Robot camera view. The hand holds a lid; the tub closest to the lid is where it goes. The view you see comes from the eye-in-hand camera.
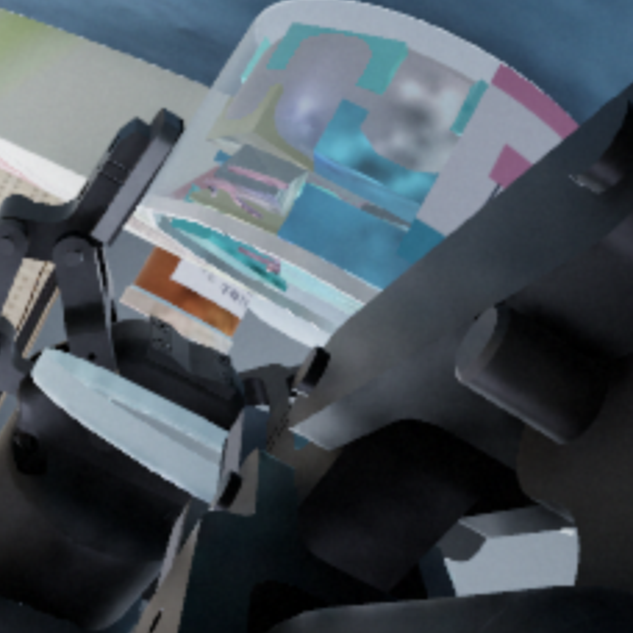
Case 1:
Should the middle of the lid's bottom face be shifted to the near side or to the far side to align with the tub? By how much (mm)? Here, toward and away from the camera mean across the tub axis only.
Hard to tell from this view: probably between 1.0 mm to the near side and 24.0 mm to the far side. A closer look or another angle would help.
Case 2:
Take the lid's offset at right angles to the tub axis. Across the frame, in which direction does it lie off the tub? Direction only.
right
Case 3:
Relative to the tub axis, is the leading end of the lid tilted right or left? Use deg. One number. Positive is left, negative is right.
0
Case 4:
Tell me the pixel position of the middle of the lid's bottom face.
(251, 459)
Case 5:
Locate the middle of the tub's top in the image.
(322, 312)
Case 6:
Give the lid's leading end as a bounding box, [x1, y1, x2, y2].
[45, 348, 454, 578]
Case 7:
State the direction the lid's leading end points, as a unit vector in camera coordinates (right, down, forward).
[0.48, -0.87, -0.04]
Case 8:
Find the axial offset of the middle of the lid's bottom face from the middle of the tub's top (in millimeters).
37.2 mm
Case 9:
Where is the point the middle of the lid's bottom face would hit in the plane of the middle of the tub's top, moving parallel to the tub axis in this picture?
(332, 311)
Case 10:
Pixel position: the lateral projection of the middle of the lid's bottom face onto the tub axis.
(246, 452)
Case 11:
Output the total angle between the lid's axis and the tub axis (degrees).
1 degree
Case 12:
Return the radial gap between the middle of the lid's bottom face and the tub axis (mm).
10.9 mm
